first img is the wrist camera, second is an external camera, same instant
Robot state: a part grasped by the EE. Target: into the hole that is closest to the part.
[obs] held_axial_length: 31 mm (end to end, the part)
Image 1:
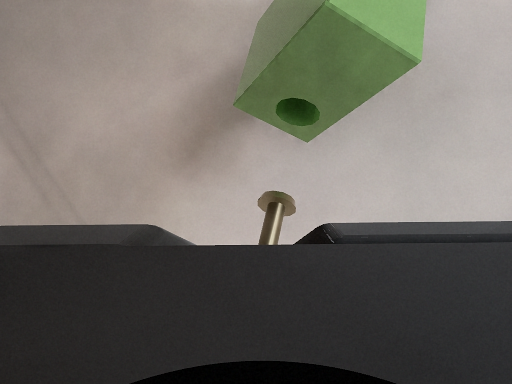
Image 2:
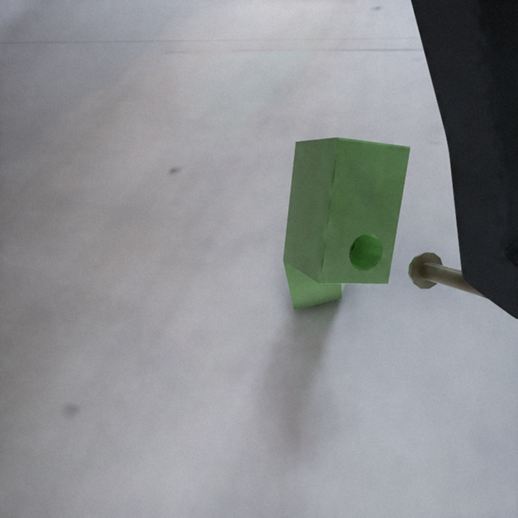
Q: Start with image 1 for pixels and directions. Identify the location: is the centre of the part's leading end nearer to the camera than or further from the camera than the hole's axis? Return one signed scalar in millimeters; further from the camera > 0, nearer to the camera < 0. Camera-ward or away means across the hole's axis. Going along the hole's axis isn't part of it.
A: -1.7
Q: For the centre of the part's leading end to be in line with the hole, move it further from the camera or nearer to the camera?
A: Further
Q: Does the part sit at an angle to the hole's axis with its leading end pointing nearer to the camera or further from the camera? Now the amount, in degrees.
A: Further, 5°
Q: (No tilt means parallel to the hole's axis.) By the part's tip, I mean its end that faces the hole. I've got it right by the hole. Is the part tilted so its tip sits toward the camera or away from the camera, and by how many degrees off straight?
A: Tip away from the camera, 5°
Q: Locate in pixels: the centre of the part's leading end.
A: (278,196)
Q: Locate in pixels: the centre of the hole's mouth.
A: (297,112)
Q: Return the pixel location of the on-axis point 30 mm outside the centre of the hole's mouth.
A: (277,203)
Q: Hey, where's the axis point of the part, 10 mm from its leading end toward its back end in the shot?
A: (271,230)
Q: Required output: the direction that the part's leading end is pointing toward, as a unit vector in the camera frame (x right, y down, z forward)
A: [0.22, -0.84, 0.50]
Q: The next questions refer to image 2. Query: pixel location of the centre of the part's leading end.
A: (420,268)
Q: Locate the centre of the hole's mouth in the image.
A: (366,252)
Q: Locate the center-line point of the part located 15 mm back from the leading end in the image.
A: (459,279)
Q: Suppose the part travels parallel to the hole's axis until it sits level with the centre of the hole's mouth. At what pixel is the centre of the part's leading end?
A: (365,248)
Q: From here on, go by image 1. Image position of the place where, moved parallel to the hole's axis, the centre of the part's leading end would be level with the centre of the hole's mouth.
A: (298,109)
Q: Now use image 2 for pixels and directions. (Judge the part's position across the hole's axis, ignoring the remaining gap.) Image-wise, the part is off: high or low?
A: High
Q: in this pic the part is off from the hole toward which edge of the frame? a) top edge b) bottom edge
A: a
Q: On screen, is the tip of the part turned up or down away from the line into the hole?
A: down
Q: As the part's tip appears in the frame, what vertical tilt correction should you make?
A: Tip tilted up
